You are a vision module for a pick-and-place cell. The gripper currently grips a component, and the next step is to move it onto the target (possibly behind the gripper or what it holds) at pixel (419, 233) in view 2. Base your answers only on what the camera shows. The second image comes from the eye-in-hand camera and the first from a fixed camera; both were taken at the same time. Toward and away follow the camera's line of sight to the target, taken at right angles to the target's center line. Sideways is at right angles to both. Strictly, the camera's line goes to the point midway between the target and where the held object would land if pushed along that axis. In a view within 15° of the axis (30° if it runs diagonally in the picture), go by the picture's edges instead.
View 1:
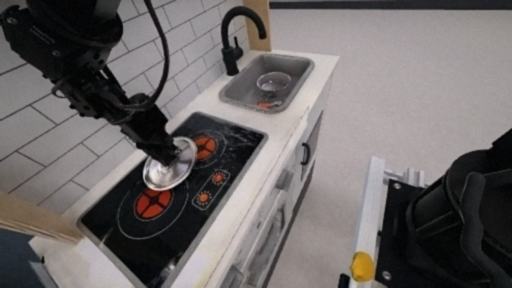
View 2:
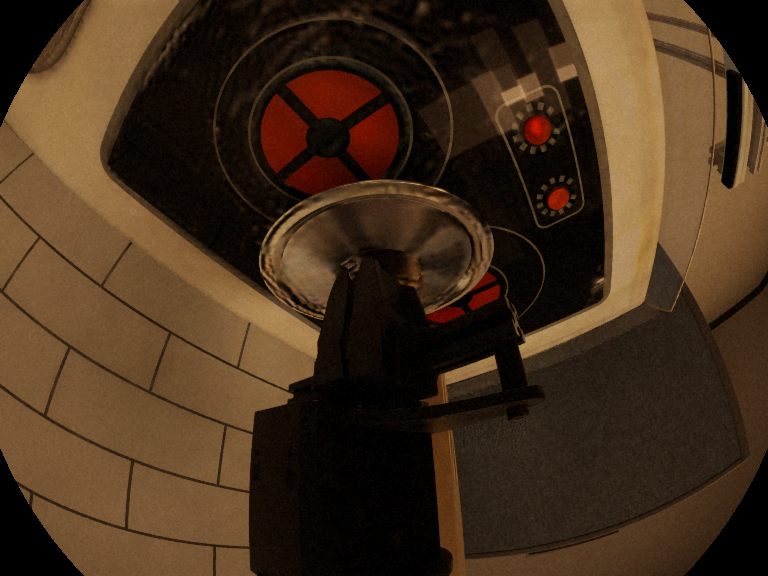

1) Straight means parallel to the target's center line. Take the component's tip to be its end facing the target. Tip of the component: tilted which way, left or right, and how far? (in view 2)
2° to the left

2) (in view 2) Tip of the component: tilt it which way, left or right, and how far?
2° to the right

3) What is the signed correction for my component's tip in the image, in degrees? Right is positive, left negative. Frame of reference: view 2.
2°

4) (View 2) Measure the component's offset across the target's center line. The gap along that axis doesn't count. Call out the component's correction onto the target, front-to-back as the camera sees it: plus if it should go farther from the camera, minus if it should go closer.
-5.8 mm

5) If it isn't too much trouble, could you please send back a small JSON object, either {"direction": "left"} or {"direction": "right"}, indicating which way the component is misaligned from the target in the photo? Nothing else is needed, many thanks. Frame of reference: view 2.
{"direction": "left"}

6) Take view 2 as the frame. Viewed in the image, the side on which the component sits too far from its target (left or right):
Left

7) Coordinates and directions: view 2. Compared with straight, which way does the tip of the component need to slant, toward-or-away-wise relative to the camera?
Away from the camera
